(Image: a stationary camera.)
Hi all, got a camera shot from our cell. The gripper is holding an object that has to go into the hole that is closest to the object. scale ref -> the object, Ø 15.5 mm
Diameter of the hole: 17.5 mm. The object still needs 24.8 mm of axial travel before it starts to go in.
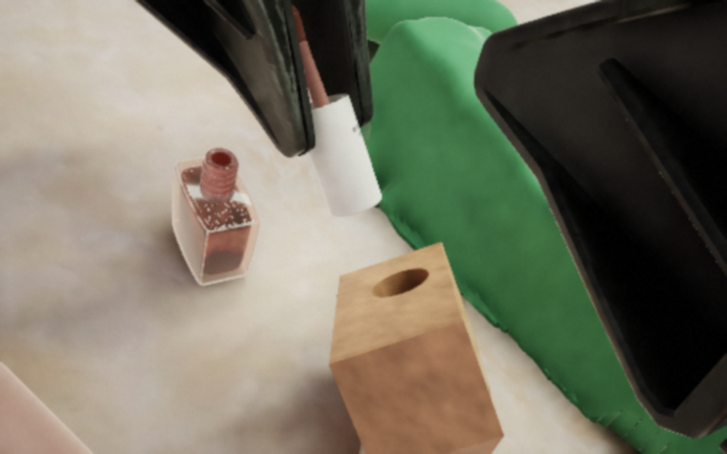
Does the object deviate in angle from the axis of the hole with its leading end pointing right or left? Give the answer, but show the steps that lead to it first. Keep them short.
Leading end at [356, 207]
30 mm back along its center line: [322, 107]
If it were straight, that would be at [319, 107]
The difference has a component of 3.2 px right
At about 3.67 px/mm, that's 3.2 / 3.67 = 0.9 mm
Its rear end leans asin(0.9 / 30) = 2° that way, so its leading end points left
Answer: Left
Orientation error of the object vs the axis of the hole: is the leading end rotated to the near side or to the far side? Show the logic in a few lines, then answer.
If it were straight, the object would be seen about 76° from end-on
It's seen about 73° from end-on
Its rear end leans 76 - 73 = 3° to the near side, so its leading end points to the far side
Answer: Far side
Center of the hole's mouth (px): [400, 282]
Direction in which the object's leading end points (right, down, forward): [0.31, 0.90, 0.31]
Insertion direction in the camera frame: [0.34, 0.90, 0.27]
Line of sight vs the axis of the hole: 70°
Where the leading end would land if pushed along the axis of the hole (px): [385, 283]
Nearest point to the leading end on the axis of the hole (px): [371, 204]
